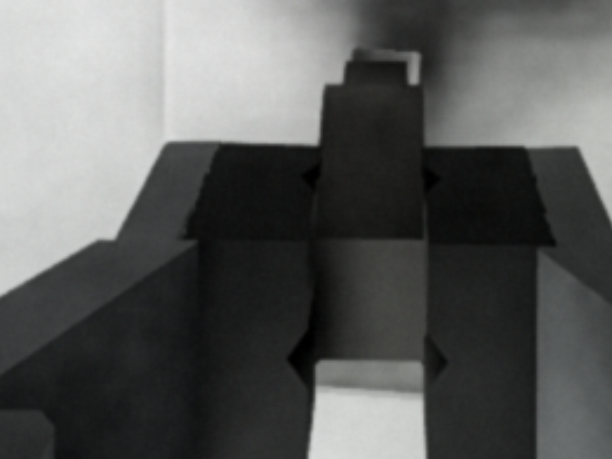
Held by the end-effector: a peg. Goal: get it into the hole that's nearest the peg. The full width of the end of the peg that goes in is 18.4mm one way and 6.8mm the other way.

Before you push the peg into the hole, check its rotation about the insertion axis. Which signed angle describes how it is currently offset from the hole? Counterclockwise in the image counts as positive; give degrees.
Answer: +4°
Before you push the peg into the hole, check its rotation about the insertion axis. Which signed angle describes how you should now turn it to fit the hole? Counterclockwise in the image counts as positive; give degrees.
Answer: -4°
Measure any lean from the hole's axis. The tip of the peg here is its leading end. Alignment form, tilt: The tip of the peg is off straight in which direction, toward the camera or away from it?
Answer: The tip is off straight by 16° away from the camera.
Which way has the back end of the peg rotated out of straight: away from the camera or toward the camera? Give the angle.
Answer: Toward the camera, 16°
